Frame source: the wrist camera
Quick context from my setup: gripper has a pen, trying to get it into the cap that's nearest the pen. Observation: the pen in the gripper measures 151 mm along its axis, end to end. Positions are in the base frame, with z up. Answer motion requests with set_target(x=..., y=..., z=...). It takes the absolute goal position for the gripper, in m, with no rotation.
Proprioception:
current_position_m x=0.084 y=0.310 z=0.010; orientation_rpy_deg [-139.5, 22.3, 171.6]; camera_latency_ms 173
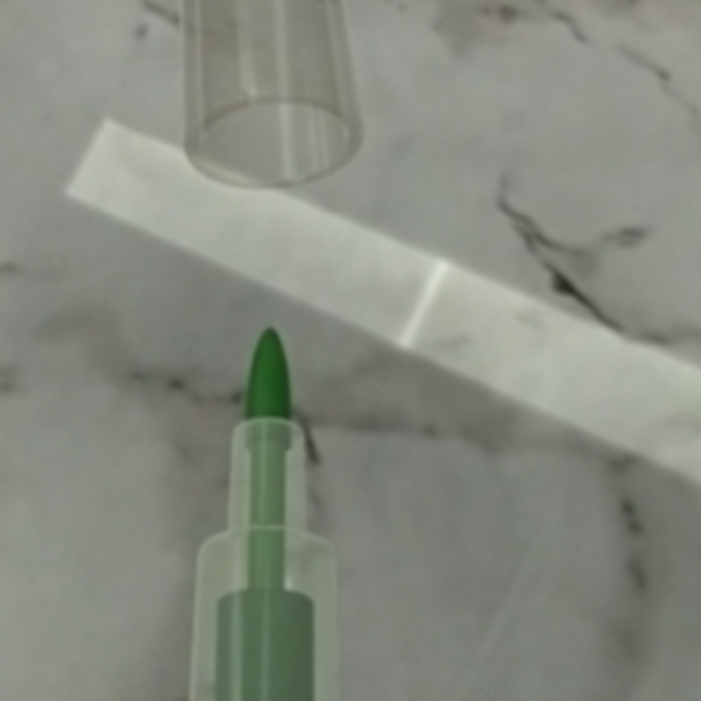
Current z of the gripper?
0.010 m

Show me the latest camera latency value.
173 ms
